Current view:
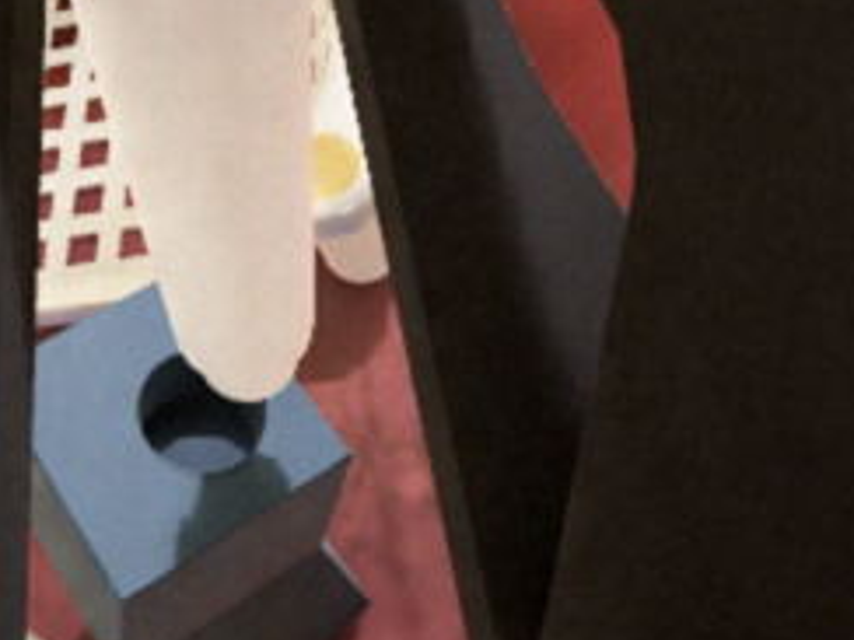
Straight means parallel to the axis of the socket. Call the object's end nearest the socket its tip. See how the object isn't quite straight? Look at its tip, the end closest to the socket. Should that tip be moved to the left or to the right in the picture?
Left
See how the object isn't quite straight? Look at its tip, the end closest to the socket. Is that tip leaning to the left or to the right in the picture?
Right
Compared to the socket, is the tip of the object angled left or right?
Right.
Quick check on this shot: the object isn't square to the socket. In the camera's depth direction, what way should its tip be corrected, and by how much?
Toward the camera, 10°
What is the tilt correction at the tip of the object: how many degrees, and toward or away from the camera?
10° toward the camera
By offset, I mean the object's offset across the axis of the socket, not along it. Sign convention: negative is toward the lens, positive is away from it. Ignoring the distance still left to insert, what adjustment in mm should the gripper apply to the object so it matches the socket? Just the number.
1.1
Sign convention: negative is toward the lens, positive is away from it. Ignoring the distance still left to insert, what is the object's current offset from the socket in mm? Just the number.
-1.1
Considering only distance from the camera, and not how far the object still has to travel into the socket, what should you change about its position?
Move it farther from the camera
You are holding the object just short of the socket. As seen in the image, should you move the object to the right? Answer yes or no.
No
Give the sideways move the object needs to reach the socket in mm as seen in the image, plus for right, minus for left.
-5.6 mm
